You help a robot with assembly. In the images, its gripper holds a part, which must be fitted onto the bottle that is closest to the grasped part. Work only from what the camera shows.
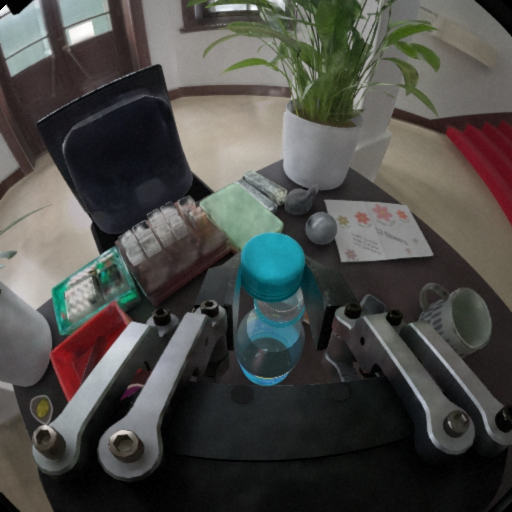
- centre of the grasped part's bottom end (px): x=270, y=274
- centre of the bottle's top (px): x=282, y=291
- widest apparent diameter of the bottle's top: 46 px
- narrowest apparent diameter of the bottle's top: 41 px
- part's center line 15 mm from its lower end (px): x=273, y=257
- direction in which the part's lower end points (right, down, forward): [-0.02, 0.59, 0.81]
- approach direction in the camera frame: [-0.01, 0.55, 0.83]
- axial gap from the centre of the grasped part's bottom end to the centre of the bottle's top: 5.2 mm
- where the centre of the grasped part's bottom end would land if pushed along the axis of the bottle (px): x=270, y=279

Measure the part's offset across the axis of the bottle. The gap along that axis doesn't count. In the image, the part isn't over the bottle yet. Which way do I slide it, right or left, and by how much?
Right, 7.4 mm

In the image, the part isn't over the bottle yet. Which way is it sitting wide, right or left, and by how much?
Left, 7.4 mm

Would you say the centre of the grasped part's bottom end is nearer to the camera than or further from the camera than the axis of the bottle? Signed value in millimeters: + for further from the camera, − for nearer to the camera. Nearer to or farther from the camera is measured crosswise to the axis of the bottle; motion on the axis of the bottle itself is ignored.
5.8

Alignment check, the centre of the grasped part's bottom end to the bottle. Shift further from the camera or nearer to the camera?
nearer

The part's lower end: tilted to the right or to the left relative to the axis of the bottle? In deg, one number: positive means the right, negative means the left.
0.0

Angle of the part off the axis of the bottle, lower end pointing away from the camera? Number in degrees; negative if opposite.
-2.7
